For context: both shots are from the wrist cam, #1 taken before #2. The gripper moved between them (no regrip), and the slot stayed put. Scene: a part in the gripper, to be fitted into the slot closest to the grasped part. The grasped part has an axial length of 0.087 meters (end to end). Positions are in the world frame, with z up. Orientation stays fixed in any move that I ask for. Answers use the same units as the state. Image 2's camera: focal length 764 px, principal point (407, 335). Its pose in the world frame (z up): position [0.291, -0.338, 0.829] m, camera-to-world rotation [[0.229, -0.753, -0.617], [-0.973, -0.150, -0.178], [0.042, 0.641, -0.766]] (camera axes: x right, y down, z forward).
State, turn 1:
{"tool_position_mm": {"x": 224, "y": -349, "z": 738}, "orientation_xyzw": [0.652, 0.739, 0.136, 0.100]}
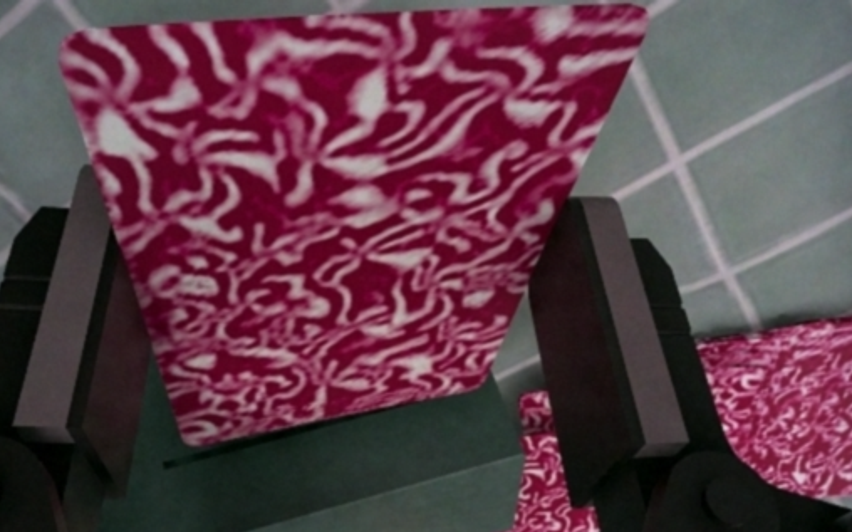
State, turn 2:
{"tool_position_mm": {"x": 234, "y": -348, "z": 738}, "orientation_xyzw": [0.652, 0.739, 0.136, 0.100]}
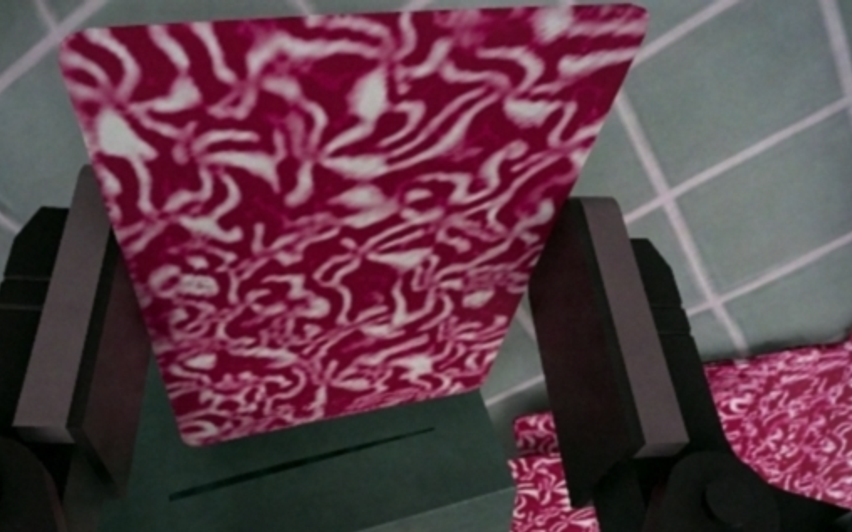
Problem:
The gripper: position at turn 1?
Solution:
{"x": 224, "y": -349, "z": 738}
